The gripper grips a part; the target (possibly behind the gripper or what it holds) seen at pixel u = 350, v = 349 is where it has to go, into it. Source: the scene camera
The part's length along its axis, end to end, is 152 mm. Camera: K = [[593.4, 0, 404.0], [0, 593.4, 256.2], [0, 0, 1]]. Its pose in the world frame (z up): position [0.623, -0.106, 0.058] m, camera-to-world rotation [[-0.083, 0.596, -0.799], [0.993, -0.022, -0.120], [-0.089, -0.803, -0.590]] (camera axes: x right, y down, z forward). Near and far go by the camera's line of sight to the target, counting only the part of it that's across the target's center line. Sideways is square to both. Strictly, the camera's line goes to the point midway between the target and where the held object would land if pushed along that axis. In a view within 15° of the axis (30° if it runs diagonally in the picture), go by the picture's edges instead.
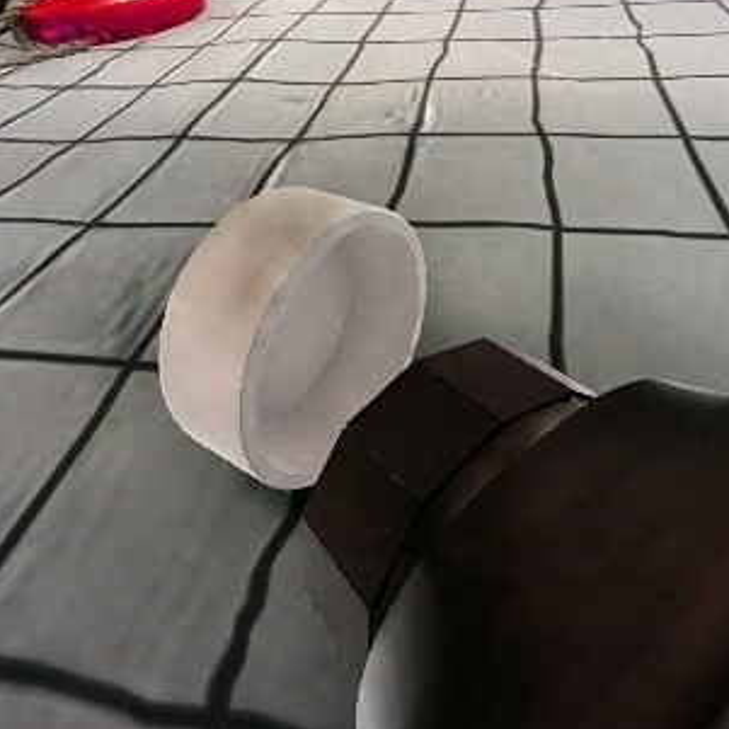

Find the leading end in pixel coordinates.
(440, 482)
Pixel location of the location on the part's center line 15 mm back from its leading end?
(553, 589)
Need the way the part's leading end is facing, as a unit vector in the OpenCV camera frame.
[-0.57, -0.29, 0.76]
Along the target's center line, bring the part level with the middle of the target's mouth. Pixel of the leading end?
(296, 407)
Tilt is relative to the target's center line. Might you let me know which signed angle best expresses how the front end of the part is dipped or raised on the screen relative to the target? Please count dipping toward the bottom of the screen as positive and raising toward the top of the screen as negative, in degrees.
-11°
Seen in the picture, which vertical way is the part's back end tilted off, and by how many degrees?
Down, 11°
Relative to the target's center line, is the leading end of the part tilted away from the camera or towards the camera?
away
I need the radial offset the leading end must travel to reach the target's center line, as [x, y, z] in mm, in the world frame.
[-9.4, 5.1, 0.1]
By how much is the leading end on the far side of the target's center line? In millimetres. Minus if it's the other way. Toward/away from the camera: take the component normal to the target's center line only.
-5.6
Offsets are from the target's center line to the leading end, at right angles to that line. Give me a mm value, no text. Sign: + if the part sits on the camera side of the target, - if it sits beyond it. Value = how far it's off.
5.6
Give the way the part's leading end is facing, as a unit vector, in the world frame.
[-0.74, -0.66, -0.17]
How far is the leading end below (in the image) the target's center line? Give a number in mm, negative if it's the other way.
9.1
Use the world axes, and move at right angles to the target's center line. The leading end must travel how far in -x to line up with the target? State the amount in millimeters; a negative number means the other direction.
9.4
